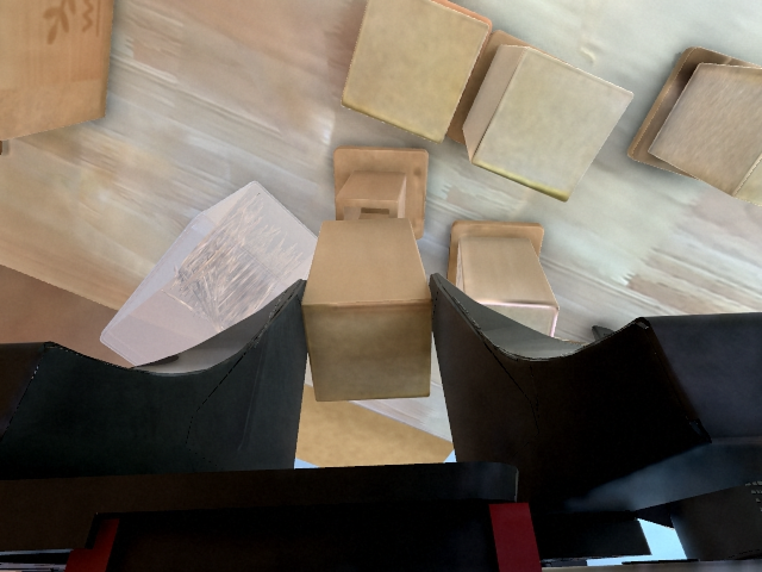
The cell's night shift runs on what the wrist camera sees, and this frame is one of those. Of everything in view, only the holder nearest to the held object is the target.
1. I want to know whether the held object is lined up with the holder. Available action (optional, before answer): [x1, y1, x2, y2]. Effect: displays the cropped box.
[200, 110, 480, 390]
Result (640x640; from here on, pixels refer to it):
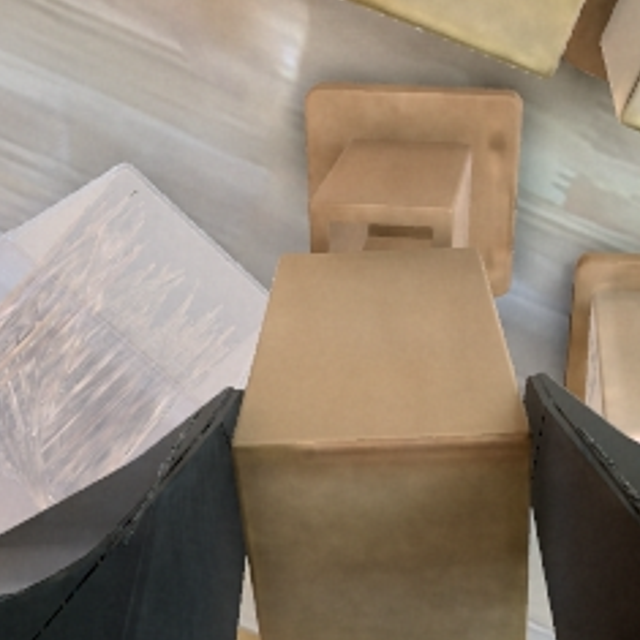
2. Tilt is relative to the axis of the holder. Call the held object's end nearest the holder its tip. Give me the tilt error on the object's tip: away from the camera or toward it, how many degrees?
Away from the camera, 4.8°
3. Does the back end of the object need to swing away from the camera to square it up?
Yes
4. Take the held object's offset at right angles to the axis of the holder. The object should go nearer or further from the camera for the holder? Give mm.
Nearer, 12.1 mm.
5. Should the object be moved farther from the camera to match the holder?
No
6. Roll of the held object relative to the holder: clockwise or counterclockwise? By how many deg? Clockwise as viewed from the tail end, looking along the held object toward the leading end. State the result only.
Counterclockwise, 2.7 degrees
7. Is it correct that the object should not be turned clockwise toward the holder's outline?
No
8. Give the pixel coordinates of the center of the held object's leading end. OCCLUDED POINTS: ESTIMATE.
(384, 342)
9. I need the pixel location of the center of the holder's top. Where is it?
(380, 272)
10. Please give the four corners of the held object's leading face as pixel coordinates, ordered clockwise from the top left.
(278, 254), (480, 244), (480, 421), (296, 430)
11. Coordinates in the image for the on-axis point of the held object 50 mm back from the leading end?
(387, 462)
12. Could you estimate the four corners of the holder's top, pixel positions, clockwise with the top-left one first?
(306, 200), (455, 208), (450, 341), (312, 331)
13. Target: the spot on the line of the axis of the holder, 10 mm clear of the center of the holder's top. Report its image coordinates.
(373, 290)
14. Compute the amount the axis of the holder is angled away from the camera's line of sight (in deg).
24.2 degrees
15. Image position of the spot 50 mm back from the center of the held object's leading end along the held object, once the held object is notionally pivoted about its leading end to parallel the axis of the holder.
(341, 468)
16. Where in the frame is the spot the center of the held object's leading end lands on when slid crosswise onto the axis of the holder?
(375, 285)
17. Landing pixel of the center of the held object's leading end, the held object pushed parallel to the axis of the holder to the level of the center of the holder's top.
(388, 328)
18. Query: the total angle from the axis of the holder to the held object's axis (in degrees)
9.5 degrees
